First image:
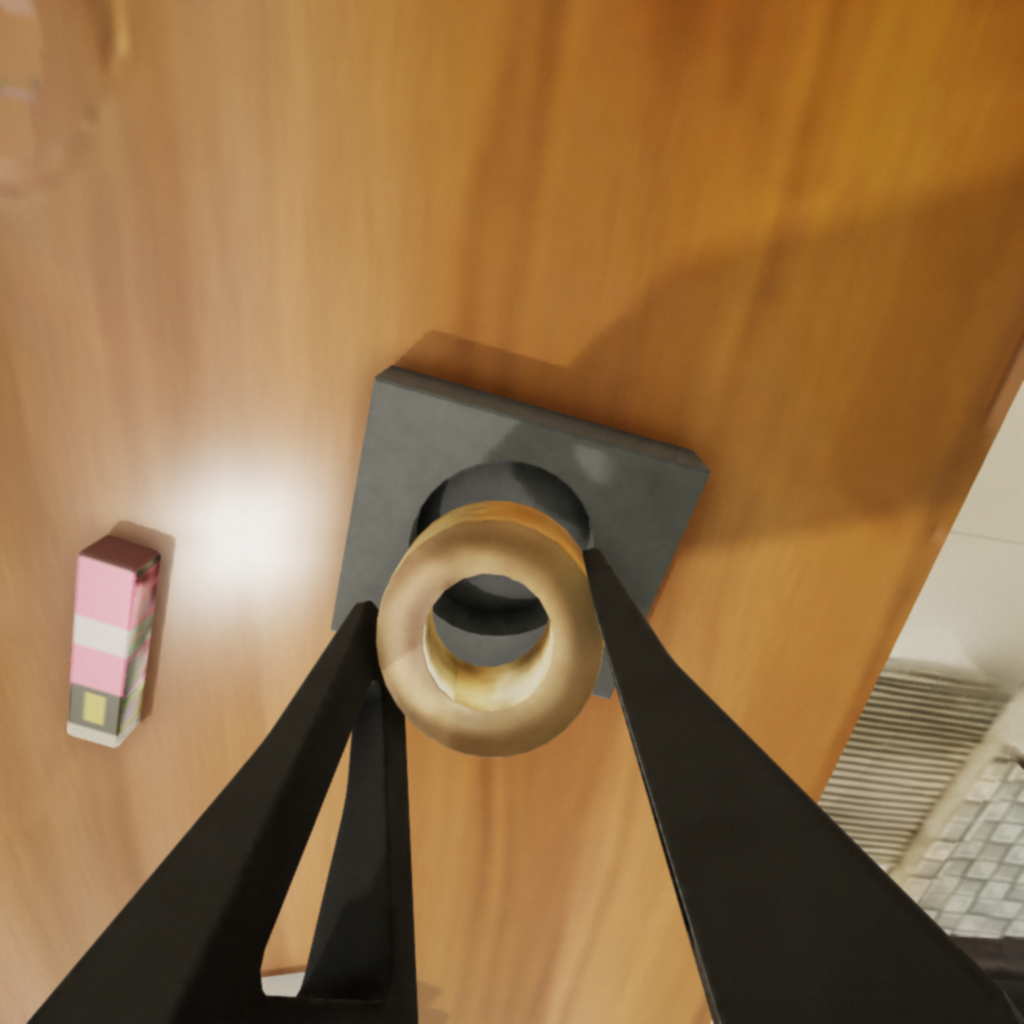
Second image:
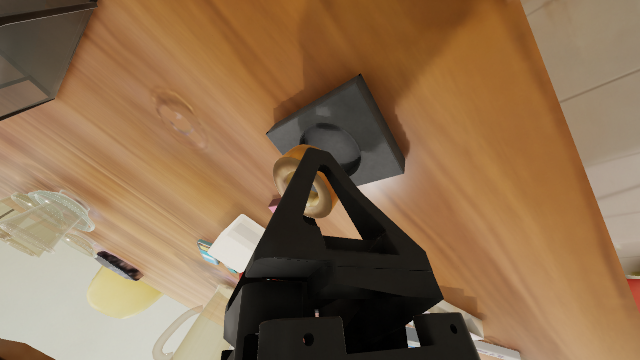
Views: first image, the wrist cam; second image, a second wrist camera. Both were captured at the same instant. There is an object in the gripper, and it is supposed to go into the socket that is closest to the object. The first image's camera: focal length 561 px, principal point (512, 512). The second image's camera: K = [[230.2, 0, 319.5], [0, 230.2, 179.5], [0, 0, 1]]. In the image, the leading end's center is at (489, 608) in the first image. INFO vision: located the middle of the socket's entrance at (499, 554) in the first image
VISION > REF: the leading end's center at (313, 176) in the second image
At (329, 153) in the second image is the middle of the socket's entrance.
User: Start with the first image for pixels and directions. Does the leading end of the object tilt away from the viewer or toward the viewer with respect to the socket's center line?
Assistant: Away
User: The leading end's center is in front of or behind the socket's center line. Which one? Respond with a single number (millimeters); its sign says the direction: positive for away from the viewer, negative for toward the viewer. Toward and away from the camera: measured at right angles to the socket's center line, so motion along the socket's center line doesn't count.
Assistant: -2.7
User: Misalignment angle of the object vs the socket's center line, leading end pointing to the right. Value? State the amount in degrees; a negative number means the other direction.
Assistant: +4
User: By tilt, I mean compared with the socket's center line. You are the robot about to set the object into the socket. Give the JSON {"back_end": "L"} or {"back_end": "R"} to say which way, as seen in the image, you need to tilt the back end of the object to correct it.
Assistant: {"back_end": "R"}
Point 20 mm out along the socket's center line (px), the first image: (494, 595)
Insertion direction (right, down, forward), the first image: [0.04, -0.40, 0.92]
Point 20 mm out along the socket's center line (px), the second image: (321, 170)
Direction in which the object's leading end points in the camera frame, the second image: [0.47, -0.53, 0.71]
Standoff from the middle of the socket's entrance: 29.4 mm
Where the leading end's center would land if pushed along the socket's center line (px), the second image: (326, 151)
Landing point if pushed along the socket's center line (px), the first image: (498, 545)
